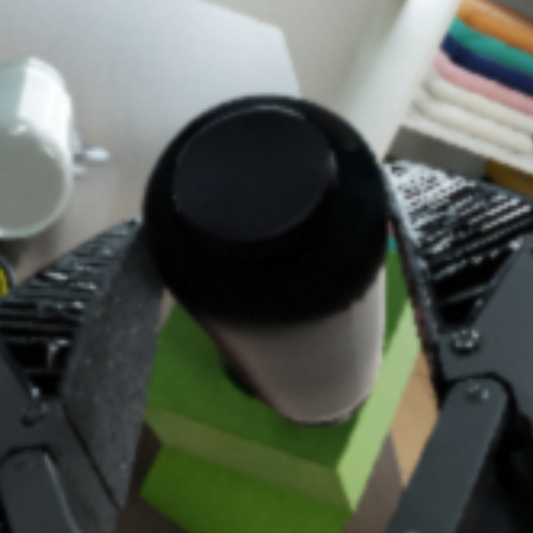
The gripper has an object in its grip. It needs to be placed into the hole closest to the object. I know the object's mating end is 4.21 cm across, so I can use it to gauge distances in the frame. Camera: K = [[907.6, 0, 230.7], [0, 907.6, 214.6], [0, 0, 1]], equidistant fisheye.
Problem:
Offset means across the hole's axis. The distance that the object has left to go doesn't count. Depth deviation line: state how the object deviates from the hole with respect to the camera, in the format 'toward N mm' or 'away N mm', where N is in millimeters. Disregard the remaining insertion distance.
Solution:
toward 18 mm
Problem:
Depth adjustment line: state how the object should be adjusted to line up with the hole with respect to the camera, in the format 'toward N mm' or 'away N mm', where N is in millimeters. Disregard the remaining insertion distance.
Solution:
away 18 mm
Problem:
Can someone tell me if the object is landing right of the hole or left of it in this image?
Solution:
It's landing right of it.
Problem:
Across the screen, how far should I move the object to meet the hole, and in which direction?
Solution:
8 mm to the left
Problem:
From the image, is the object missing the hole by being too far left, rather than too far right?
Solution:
No
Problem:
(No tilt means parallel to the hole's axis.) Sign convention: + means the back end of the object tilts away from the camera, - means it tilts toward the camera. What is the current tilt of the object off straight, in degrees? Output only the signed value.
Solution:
-11
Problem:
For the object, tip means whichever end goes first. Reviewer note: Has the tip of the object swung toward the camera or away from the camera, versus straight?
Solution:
The tip has swung 11° away from the camera.
